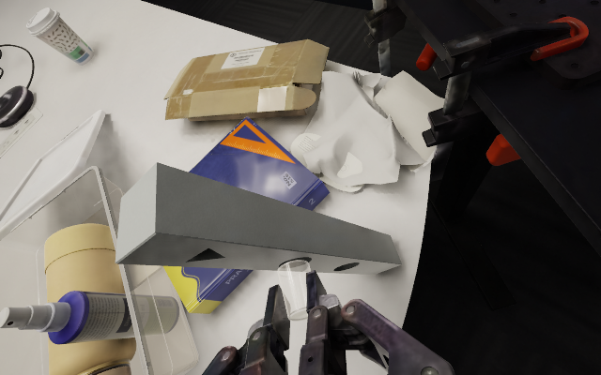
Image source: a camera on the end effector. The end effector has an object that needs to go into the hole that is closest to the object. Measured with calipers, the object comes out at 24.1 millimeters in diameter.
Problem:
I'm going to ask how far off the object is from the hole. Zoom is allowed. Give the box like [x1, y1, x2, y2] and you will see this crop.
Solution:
[230, 240, 330, 340]
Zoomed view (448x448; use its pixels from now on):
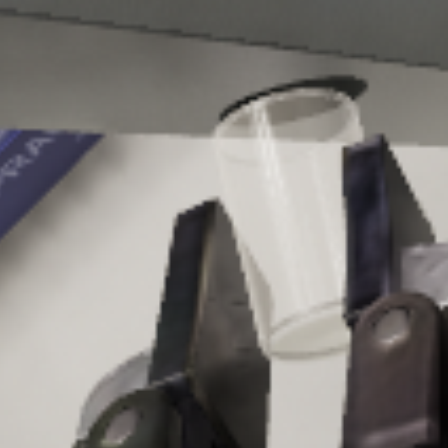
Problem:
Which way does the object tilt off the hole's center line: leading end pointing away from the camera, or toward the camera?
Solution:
away
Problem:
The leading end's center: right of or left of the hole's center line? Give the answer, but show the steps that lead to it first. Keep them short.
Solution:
Leading end at [285, 126], hole at [293, 102]
Gap along the axis ≈ 3.4 mm
Pushed straight in, it lands at [281, 105]
Its miss has a component of 13.1 px left
Scale that way ≈ 6.04 px/mm
Offset = 13.1 / 6.04 = 2.2 mm
Answer: left
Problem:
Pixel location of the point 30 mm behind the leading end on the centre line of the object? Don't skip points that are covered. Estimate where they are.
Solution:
[327, 307]
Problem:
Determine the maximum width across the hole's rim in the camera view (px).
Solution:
153 px
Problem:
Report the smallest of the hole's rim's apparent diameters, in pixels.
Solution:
38 px
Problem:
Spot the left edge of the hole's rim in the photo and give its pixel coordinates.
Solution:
[218, 120]
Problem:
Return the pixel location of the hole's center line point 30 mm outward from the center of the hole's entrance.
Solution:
[335, 290]
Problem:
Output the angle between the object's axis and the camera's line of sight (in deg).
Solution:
64°
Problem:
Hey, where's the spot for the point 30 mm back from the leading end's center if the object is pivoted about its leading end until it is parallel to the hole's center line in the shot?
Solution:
[326, 317]
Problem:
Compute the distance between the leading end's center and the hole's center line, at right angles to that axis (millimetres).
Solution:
2.2 mm
